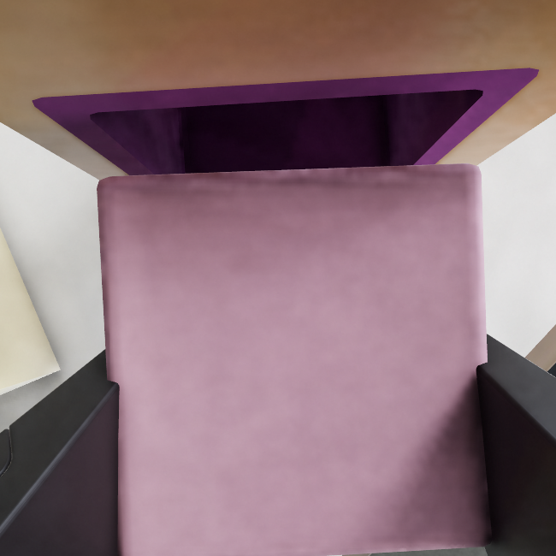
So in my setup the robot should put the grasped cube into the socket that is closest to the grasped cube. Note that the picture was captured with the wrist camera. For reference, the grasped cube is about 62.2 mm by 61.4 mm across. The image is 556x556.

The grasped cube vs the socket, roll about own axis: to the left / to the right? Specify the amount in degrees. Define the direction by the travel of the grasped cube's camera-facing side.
Right, 1 degree

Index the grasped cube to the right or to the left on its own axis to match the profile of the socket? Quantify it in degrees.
Left, 1 degree

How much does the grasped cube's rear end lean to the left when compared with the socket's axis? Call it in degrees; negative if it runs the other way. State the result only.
1

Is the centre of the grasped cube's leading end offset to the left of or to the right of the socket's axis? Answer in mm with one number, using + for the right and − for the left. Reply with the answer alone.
0

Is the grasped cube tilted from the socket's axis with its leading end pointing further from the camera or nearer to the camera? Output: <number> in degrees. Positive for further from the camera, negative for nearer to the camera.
-1

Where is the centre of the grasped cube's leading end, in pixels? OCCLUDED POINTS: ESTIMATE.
(288, 205)

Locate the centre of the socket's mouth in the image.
(287, 163)

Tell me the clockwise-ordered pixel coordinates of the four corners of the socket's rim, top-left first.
(83, 113), (489, 88), (390, 188), (185, 201)

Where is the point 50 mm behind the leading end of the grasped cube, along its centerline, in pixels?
(297, 421)

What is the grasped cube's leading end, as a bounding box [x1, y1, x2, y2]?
[92, 159, 484, 228]

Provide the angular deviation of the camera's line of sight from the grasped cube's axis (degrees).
79 degrees

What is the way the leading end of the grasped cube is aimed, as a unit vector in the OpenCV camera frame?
[-0.04, -1.00, -0.03]

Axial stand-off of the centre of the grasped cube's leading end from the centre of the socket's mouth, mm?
10 mm

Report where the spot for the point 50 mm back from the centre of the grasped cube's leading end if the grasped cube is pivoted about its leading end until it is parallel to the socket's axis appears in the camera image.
(303, 421)

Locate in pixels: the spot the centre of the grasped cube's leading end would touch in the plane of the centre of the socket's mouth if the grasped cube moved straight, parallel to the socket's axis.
(285, 162)
